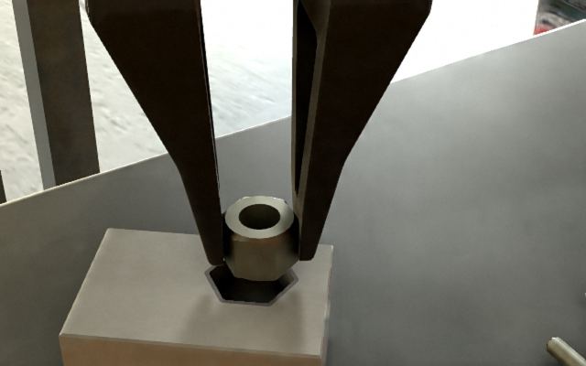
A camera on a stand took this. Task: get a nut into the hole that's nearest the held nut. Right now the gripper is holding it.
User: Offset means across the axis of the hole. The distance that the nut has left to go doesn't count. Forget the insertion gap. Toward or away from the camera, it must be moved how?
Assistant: Toward the camera
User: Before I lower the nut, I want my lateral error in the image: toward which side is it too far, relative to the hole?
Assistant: The right.
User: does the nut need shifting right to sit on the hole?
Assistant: no
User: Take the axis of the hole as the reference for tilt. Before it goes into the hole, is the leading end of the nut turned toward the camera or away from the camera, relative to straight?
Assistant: away
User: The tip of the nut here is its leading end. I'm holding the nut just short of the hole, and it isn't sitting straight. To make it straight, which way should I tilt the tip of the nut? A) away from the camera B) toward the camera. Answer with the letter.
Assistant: B
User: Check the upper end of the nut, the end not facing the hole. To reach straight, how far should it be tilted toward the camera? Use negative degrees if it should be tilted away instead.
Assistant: -2°
